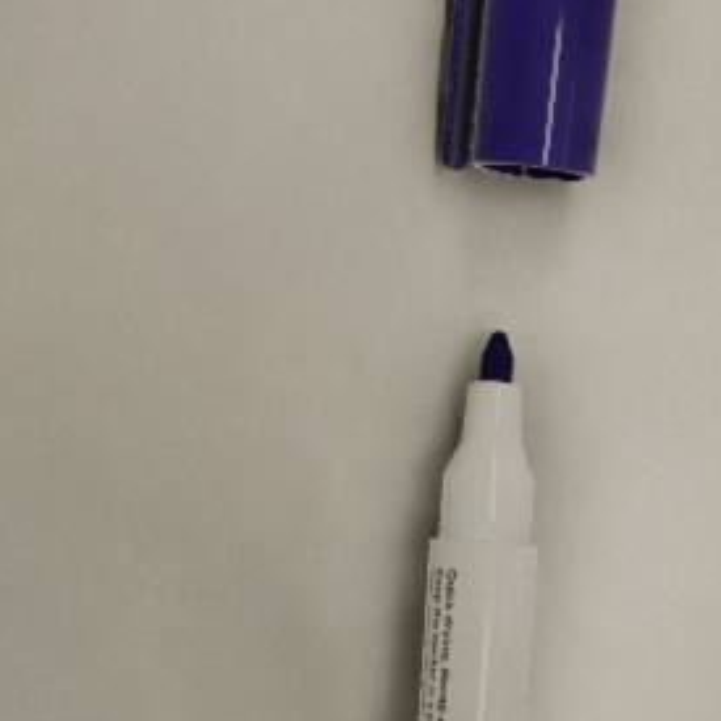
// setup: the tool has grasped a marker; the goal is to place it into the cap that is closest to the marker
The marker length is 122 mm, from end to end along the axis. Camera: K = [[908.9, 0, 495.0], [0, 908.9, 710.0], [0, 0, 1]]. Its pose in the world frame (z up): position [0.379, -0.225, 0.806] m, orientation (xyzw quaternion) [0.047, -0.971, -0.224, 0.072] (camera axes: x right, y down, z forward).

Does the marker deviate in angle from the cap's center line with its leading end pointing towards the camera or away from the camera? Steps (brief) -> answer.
If it were straight, the marker would be seen about 93° from end-on
It's seen about 75° from end-on
Its back end leans 93 - 75 = 18° towards the camera, so its leading end points away from the camera
So: Away

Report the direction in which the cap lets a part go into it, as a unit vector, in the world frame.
[0.02, -1.00, 0.00]

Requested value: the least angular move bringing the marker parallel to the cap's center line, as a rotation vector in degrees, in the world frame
[-18, 0, 1]

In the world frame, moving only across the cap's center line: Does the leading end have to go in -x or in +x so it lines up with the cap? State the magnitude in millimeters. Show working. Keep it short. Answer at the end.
Move right ≈ 2.3 mm, along [-0.99, -0.02, 0.14]
Move away from the camera ≈ -0.3 mm, along [-0.14, -0.01, -0.99]
x: 2.3 × -0.99 + -0.3 × -0.14 = -2.2 mm
So: 2.2 mm -x

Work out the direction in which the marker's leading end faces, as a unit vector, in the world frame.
[0.01, -0.95, -0.31]

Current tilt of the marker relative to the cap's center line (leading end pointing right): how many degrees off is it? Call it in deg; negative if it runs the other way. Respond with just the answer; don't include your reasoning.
-2

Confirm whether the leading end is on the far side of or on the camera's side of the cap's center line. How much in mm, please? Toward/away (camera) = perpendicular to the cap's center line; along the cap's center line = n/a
Unclear from this view: probably between 6.0 mm to the camera's side and 8.0 mm to the far side. I'd look again from closer, or from another side.

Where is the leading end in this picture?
(499, 330)

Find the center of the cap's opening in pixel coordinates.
(533, 172)

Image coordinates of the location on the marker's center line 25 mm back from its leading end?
(485, 518)

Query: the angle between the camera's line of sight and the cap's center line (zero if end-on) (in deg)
85

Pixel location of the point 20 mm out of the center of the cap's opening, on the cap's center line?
(515, 342)

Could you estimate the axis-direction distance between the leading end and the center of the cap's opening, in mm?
18.7
